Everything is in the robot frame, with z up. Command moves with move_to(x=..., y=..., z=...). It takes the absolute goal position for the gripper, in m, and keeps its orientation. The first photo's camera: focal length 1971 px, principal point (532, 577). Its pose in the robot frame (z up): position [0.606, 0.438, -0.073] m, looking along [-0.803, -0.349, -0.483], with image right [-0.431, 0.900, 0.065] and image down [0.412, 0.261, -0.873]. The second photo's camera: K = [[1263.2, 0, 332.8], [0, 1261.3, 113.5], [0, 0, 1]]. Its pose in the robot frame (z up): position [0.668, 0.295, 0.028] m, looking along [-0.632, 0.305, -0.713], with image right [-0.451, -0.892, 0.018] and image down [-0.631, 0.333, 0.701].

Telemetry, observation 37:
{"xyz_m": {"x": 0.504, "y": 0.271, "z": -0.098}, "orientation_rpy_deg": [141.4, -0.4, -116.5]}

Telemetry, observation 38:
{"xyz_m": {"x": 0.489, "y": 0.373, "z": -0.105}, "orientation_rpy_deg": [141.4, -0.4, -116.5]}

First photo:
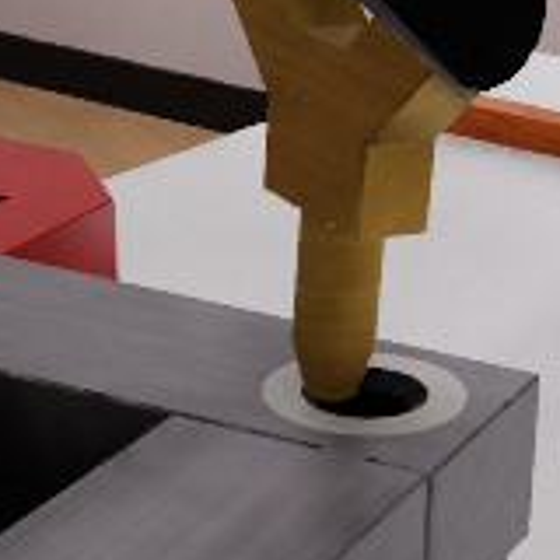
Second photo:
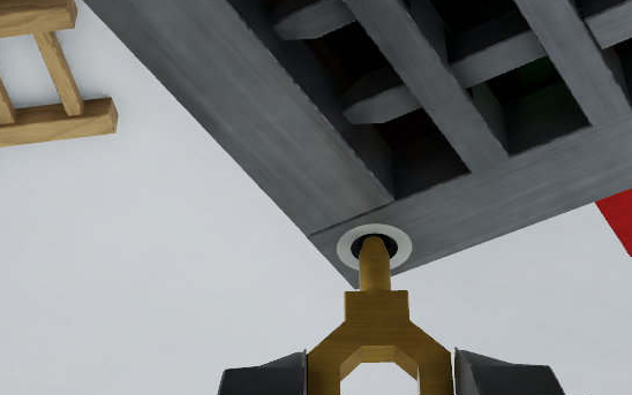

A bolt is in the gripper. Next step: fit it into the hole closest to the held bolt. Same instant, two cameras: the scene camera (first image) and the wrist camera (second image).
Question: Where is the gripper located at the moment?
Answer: {"x": 0.489, "y": 0.373, "z": -0.105}

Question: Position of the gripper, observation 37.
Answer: {"x": 0.504, "y": 0.271, "z": -0.098}

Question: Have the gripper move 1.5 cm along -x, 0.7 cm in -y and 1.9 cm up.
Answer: move_to(x=0.474, y=0.366, z=-0.086)
